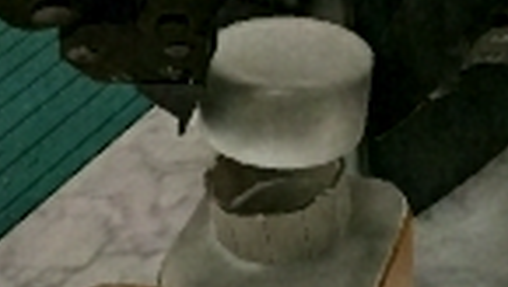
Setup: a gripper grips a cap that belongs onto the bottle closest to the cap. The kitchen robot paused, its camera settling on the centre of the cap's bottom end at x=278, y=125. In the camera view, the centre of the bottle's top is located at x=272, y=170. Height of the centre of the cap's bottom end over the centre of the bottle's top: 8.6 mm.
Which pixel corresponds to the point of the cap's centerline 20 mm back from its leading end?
x=286, y=53

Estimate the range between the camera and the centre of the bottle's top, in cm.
19.9 cm

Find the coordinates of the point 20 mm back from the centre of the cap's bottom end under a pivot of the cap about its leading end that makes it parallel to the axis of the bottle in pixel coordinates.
x=266, y=58

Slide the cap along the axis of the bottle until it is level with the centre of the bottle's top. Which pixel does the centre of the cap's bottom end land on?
x=283, y=151

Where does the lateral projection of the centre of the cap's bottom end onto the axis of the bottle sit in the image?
x=266, y=144

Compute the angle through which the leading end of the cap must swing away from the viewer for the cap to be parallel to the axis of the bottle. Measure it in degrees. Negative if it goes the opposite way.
+3

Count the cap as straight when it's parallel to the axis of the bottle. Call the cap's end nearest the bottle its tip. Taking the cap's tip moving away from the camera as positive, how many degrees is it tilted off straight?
-3°

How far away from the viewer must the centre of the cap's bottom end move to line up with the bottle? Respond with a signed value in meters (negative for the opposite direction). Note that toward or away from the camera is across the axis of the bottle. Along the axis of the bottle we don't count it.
-0.0069

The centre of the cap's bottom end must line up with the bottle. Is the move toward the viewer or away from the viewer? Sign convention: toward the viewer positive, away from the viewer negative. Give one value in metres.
+0.0069

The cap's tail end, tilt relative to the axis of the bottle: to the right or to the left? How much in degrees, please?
Right, 14°

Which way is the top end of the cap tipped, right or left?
It's tipped right.
